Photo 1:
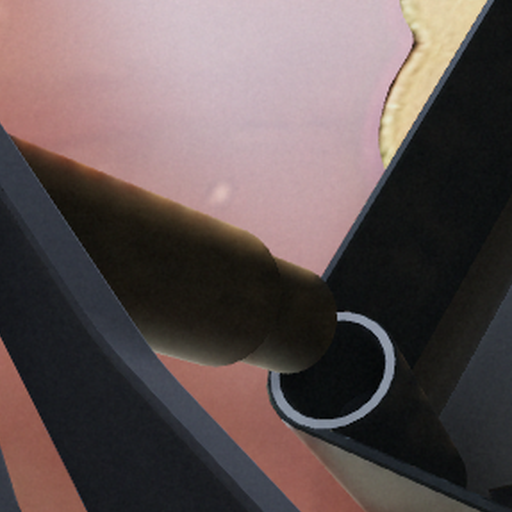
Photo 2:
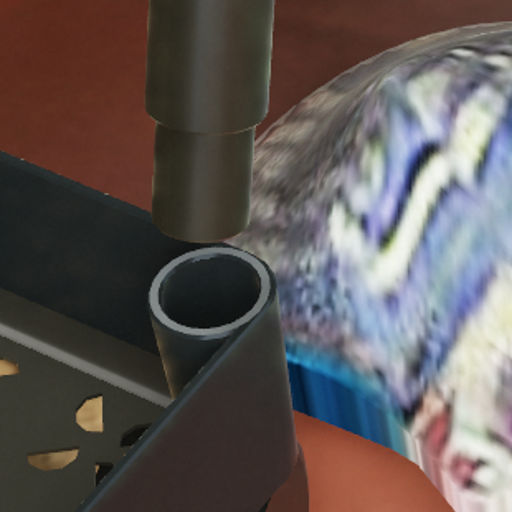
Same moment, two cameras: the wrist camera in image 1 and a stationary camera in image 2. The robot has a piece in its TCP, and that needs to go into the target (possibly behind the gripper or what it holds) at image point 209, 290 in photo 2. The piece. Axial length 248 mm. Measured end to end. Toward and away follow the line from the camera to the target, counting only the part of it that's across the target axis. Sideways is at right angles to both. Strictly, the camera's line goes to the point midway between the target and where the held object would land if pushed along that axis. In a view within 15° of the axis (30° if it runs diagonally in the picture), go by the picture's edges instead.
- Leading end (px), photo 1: (291,320)
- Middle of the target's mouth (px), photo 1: (331,369)
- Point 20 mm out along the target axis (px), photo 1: (275,291)
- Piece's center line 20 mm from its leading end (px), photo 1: (207,291)
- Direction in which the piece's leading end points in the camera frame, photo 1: [0.61, 0.30, 0.73]
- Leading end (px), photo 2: (200,222)
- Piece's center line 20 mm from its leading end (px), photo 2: (206,90)
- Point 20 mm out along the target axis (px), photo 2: (189,189)
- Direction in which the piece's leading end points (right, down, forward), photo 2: [-0.07, 0.90, 0.44]
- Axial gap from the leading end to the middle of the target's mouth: 13.4 mm
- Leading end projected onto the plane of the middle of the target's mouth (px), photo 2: (213,289)
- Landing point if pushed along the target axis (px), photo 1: (328,371)
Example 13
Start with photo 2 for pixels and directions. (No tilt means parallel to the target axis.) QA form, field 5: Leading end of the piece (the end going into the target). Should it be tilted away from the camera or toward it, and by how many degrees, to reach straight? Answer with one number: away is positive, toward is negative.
17°
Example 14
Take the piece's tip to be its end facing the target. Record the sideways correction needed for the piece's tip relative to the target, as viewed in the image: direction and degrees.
Right, 13°
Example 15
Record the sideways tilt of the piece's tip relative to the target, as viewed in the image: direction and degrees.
Left, 13°
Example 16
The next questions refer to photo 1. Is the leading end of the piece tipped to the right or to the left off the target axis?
Right
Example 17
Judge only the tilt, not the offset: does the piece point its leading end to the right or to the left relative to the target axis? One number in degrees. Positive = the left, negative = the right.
-17
